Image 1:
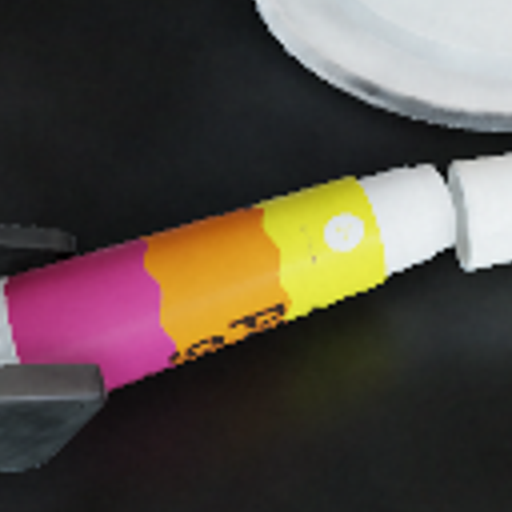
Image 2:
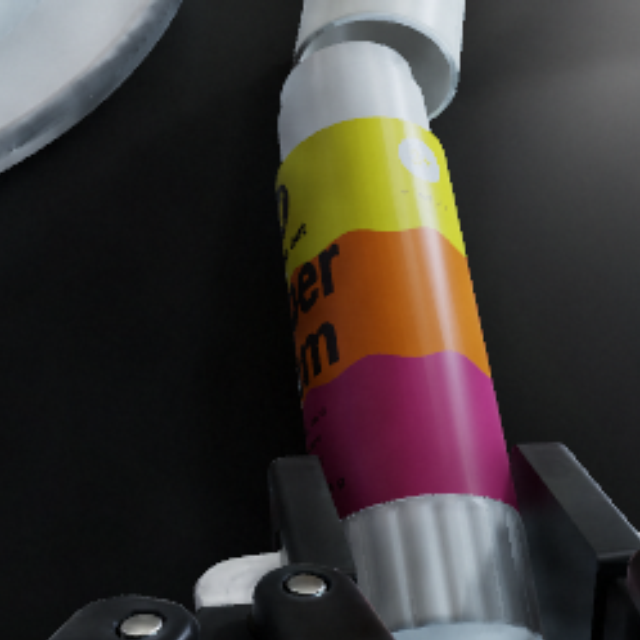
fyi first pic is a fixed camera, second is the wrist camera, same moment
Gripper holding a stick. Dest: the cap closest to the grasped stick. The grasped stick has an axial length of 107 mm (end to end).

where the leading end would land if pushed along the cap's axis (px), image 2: (348, 72)
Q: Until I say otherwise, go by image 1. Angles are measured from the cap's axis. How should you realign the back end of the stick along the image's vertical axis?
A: Tilt it up
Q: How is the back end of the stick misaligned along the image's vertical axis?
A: Tilted down
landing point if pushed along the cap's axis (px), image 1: (455, 201)
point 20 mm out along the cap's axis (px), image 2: (361, 164)
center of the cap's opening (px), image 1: (458, 216)
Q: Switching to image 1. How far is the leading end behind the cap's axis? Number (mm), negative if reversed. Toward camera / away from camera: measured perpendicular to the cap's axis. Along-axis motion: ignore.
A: +2
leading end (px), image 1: (439, 204)
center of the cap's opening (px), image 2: (373, 78)
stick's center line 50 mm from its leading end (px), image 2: (383, 318)
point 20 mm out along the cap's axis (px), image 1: (382, 230)
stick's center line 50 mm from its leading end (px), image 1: (239, 273)
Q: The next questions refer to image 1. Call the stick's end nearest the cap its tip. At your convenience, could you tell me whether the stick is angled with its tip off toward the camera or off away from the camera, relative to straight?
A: Away
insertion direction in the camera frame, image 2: [0.17, -0.89, 0.41]
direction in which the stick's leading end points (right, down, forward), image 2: [-0.06, -0.89, 0.46]
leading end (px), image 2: (345, 90)
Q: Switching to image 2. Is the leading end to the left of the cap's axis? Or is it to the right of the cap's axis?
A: left
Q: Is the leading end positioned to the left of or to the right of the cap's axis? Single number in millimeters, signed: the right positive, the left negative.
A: -5
